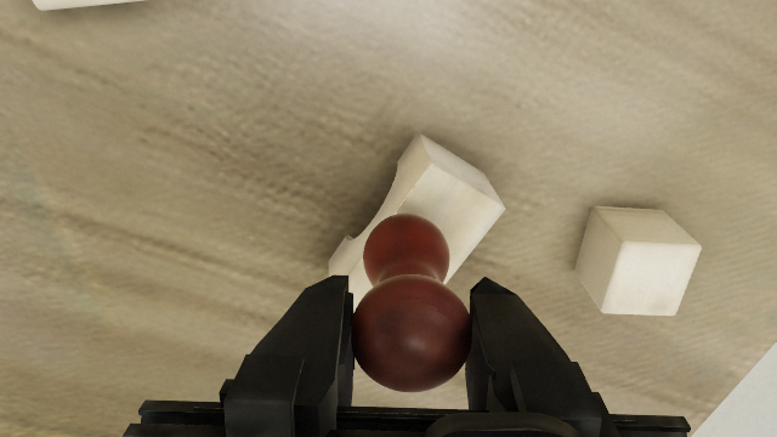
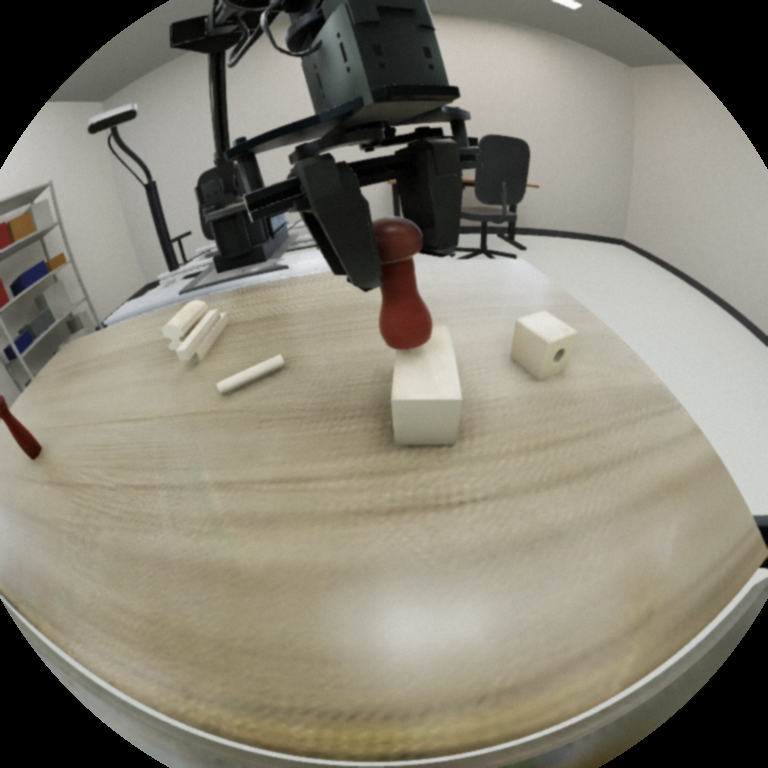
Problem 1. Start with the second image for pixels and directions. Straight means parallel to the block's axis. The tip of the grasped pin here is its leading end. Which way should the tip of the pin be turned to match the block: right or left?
Left
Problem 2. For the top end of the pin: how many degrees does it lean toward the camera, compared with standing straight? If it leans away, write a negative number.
-2°
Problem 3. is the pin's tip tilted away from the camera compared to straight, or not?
no
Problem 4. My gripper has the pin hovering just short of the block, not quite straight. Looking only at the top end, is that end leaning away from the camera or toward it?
Away from the camera.
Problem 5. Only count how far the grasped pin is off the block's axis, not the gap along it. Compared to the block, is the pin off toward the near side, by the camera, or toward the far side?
Toward the far side, 5 mm.
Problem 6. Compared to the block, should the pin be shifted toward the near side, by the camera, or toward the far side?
Toward the near side, 5 mm.
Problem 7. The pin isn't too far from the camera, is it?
Yes, it is.
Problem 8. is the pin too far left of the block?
yes
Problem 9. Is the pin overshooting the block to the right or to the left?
left
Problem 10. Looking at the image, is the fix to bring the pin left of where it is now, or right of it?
The fix is to bring it right.
